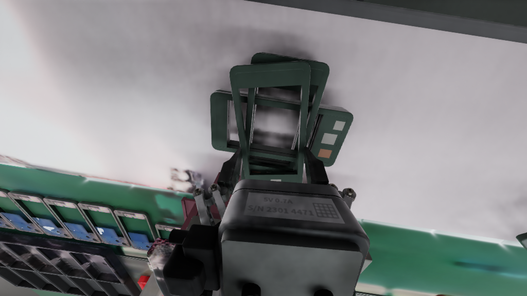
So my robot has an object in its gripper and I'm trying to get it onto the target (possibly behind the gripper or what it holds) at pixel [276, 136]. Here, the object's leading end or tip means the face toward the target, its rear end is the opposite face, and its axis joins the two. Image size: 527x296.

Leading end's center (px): (272, 140)
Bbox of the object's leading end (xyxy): [229, 60, 310, 190]
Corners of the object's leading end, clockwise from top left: (229, 65), (310, 60), (301, 190), (248, 190)
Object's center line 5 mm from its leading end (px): (272, 141)
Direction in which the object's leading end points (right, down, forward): [0.06, -0.50, 0.86]
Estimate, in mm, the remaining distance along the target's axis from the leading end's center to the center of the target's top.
Unclear from this far: about 0 to 10 mm. A closer look would settle it.
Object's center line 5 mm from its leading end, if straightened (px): (271, 141)
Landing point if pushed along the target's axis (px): (272, 139)
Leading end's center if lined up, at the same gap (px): (276, 136)
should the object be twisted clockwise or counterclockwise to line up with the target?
clockwise
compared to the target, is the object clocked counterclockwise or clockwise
counterclockwise
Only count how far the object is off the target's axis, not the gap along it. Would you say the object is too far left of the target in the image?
Yes
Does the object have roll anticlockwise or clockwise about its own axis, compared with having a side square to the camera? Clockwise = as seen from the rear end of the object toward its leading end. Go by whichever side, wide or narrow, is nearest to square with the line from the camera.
Anticlockwise
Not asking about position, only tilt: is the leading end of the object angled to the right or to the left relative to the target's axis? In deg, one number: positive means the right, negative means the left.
-1.1
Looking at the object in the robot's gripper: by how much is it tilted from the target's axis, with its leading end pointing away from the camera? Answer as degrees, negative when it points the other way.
0.3
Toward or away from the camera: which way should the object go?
Toward the camera
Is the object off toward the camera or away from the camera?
away from the camera
